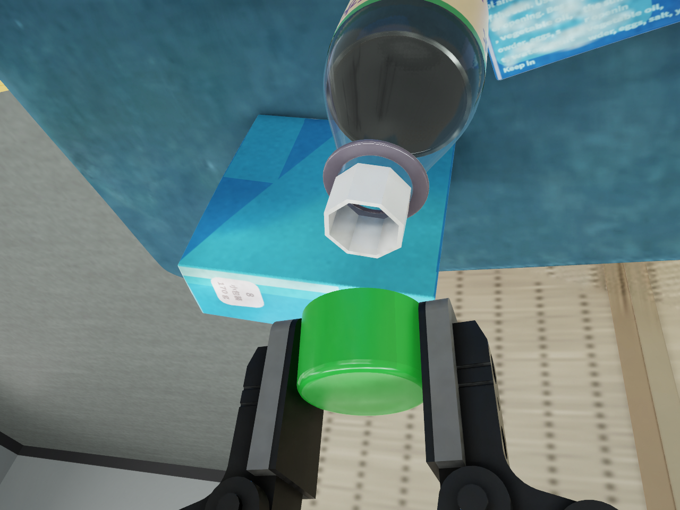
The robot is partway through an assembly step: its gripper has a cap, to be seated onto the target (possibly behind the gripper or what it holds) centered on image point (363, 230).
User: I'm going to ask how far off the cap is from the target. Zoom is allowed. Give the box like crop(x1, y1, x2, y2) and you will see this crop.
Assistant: crop(220, 120, 530, 430)
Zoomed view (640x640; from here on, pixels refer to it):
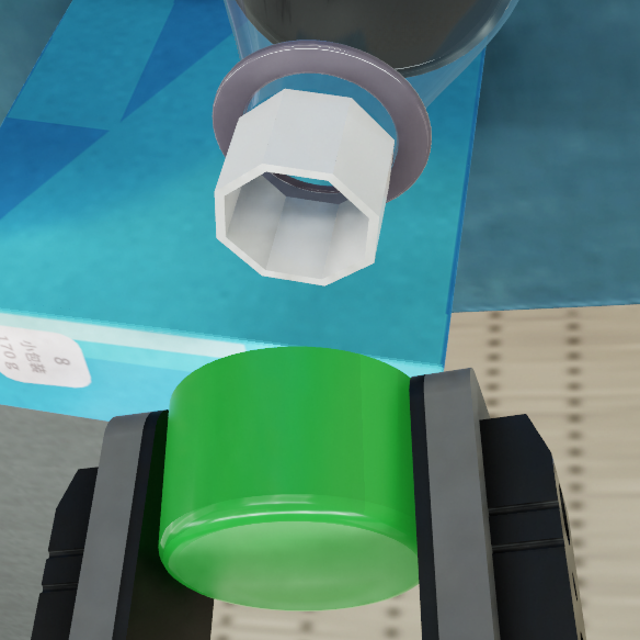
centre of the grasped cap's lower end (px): (298, 414)
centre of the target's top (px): (295, 227)
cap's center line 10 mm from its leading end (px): (297, 492)
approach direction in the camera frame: [0.22, -0.75, 0.63]
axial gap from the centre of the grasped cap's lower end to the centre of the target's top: 34.7 mm
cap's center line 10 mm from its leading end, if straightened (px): (281, 487)
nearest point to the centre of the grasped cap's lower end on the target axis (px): (242, 429)
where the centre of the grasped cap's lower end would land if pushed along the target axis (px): (345, 206)
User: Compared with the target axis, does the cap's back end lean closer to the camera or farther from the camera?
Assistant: farther
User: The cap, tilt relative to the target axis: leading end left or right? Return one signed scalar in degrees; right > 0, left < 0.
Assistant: -11
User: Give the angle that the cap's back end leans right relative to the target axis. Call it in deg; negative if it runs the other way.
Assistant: 11
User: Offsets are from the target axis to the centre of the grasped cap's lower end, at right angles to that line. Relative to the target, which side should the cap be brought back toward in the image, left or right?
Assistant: Left
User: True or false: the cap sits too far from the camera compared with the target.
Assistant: False
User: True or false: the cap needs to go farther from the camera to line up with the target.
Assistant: True
